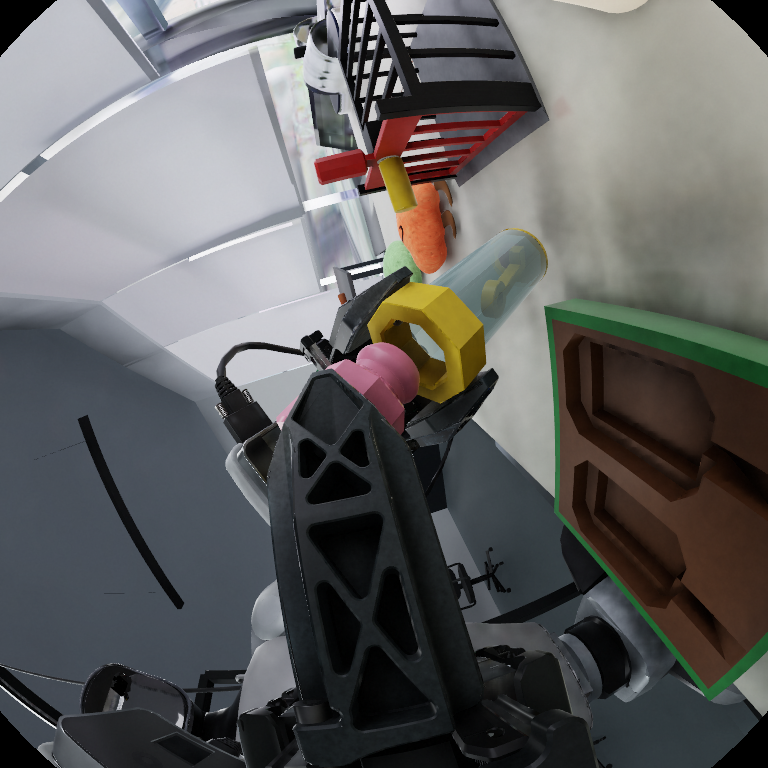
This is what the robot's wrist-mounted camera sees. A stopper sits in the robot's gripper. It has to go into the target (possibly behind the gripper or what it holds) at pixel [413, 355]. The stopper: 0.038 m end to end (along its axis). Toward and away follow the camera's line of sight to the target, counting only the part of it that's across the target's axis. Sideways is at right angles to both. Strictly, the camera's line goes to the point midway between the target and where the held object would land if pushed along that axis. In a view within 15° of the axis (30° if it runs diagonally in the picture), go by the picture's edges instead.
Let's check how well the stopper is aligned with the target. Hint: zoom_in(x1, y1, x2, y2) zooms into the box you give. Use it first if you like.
zoom_in(340, 280, 480, 420)
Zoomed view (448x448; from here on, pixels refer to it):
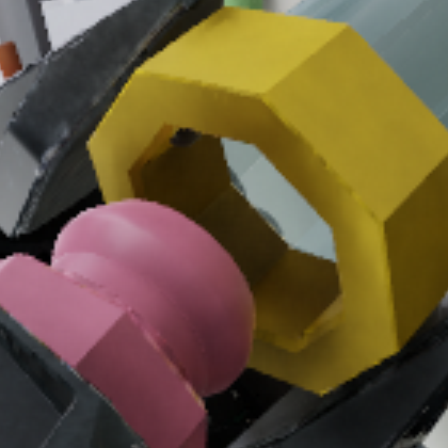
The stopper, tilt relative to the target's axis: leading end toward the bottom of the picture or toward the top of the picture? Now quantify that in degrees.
Up, 5°
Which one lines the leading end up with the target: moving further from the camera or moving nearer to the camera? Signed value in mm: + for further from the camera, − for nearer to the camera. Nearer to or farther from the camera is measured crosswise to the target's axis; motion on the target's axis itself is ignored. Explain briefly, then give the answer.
Leading end at (176, 275), target at (233, 242)
Gap along the axis ≈ 3.8 mm
Pushed straight in, it lands at (200, 253)
Its miss has a component of 32.0 px further from the camera
Scale that way ≈ 5.74 px/mm
Offset = 32.0 / 5.74 = 5.6 mm
Answer: -5.6
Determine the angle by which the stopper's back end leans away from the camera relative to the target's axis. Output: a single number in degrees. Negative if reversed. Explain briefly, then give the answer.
Leading end at (176, 275)
10 mm back along its center line: (115, 342)
If it were straight, that would be at (108, 336)
The difference has a component of 0.8 px nearer to the camera
At about 4.84 px/mm, that's 0.8 / 4.84 = 0.2 mm
Its back end leans asin(0.2 / 10) = 1° that way, so its leading end points further from the camera
Answer: -1
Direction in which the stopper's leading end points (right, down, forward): [0.58, -0.65, 0.49]
